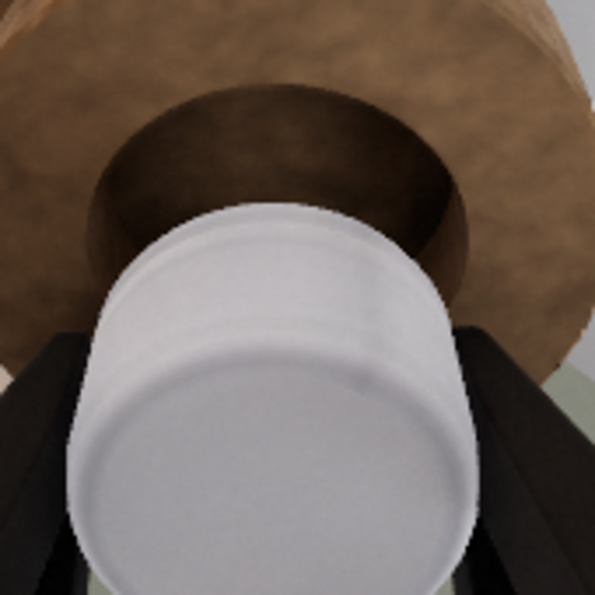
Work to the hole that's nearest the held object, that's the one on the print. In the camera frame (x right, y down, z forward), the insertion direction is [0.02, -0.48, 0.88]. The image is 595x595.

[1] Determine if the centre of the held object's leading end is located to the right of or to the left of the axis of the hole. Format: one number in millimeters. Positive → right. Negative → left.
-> 0.0
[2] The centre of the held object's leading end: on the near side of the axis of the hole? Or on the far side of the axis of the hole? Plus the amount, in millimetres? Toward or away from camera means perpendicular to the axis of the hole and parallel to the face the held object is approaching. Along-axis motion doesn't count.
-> 8.9 mm to the far side
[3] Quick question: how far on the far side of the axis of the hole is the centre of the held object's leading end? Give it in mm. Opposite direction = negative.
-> +8.9
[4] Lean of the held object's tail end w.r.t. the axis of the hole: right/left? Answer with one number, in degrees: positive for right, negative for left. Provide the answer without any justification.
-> +1
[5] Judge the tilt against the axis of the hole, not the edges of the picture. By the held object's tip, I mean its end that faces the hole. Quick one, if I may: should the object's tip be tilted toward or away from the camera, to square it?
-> Toward
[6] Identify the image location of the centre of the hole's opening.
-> (277, 249)
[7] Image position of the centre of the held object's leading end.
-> (274, 343)
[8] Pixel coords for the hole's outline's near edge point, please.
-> (281, 83)
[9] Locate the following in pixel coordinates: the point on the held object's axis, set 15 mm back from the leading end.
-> (273, 454)
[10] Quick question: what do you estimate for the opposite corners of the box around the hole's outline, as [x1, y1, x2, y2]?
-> [86, 83, 469, 392]
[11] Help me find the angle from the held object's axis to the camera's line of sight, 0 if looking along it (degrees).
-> 36
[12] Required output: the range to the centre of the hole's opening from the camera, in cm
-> 11.3 cm
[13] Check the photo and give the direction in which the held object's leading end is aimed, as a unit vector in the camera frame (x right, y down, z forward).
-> [0.00, -0.39, 0.92]
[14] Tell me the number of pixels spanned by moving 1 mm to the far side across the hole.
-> 8.9
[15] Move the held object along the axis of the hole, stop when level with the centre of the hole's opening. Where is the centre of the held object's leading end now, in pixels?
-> (274, 325)
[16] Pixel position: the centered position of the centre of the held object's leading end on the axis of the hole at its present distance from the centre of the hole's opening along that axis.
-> (276, 266)
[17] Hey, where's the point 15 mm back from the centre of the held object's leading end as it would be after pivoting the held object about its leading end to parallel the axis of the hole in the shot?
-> (270, 468)
